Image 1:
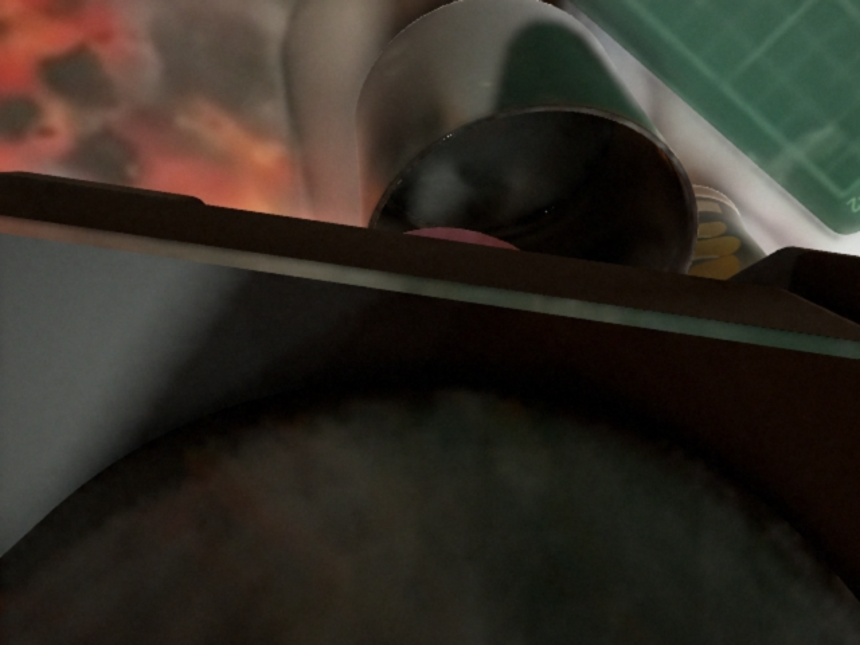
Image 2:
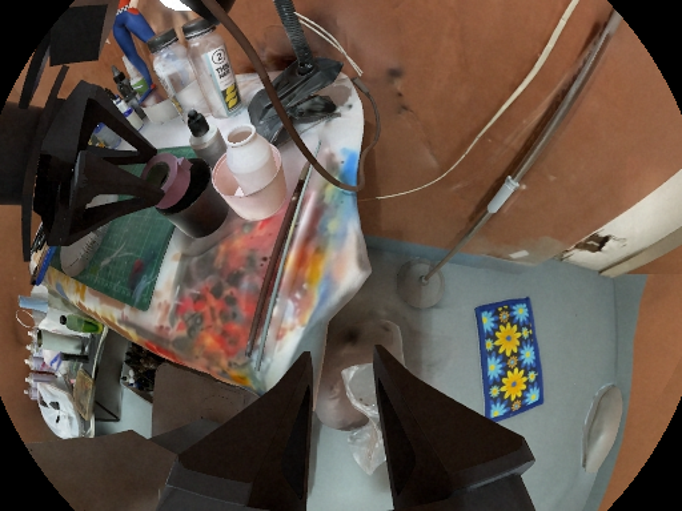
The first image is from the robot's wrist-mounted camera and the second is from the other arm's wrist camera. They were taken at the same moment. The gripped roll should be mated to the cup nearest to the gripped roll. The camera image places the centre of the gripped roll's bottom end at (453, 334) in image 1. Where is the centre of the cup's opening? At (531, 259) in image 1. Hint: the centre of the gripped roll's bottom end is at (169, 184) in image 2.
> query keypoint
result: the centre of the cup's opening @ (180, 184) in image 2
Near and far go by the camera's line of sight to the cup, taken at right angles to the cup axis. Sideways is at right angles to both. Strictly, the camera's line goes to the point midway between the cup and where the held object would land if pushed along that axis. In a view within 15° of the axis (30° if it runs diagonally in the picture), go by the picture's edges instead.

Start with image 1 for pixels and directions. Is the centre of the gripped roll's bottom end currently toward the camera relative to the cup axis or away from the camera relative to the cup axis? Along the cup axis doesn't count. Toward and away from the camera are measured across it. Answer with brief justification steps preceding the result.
Image 1: leading end at (453, 334), cup at (531, 259)
Image 2: leading end at (169, 184), cup at (180, 184)
Let g be the gap along the axis, d the offset away from image 1's camera, and s the offset to the right in image 1
s ≈ -17.3 mm
In image 1 it looks 8.0 mm out along the axis: 0.62 g + 0.78 d + 0.06 s = 8.0
In image 2 it looks 6.4 mm out along the axis: 0.78 g - 0.03 d + 0.62 s = 6.4
Solving: g = 21.7 mm, d = -5.7 mm
Final answer: Toward

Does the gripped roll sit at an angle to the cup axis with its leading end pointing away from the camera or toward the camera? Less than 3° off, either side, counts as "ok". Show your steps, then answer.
Leading end at (453, 334)
10 mm back along its center line: (448, 368)
If it were straight, that would be at (461, 374)
The difference has a component of 7.3 px toward the camera
At about 4.42 px/mm, that's 7.3 / 4.42 = 1.7 mm
Its tail end leans asin(1.7 / 10) = 10° that way, so its leading end points away from the camera
Final answer: Away

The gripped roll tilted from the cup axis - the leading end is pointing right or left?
Right

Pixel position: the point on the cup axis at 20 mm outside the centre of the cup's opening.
(553, 326)

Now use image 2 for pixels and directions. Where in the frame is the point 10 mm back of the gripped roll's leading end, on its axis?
(163, 179)

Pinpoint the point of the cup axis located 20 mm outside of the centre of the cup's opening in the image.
(169, 171)

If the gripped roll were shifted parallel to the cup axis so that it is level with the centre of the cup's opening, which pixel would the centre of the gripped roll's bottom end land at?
(182, 198)

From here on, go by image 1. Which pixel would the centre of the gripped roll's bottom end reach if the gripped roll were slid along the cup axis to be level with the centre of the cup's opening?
(437, 259)
